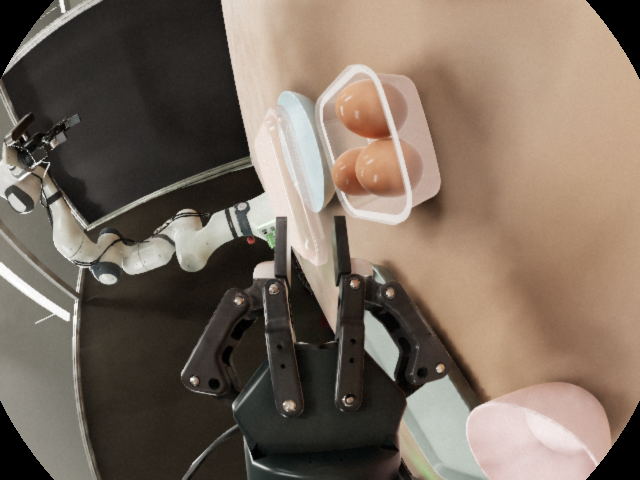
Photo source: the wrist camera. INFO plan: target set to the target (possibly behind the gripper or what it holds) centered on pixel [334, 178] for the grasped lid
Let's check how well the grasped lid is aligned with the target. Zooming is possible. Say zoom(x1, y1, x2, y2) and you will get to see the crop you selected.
zoom(220, 60, 480, 320)
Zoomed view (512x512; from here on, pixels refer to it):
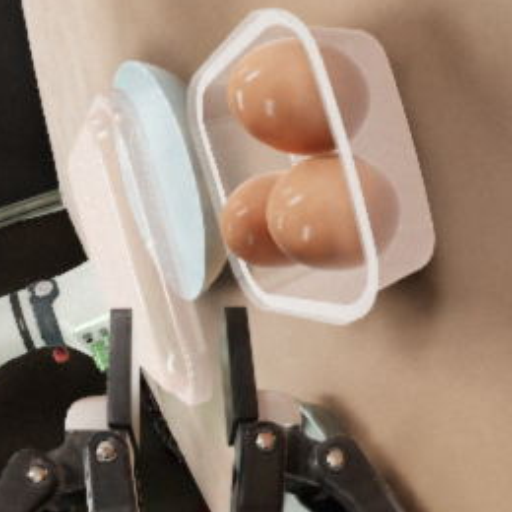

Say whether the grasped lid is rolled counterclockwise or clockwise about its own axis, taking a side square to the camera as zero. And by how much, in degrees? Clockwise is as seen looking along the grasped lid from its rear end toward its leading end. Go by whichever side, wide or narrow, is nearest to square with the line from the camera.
4 degrees clockwise

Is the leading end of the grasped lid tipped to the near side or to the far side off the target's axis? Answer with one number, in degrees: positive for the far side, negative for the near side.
1

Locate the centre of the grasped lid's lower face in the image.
(137, 248)

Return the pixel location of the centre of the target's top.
(224, 233)

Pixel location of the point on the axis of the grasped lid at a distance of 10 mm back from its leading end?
(111, 256)

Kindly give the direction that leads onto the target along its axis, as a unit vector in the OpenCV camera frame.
[0.91, -0.34, 0.24]

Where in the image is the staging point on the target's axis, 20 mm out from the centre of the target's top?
(176, 248)

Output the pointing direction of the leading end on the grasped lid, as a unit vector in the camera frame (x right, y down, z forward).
[0.91, -0.34, 0.25]

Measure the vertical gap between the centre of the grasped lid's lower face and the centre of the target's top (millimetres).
33.9

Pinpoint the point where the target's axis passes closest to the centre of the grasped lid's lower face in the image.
(141, 259)

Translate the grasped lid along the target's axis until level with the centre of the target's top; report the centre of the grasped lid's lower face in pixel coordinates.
(221, 222)
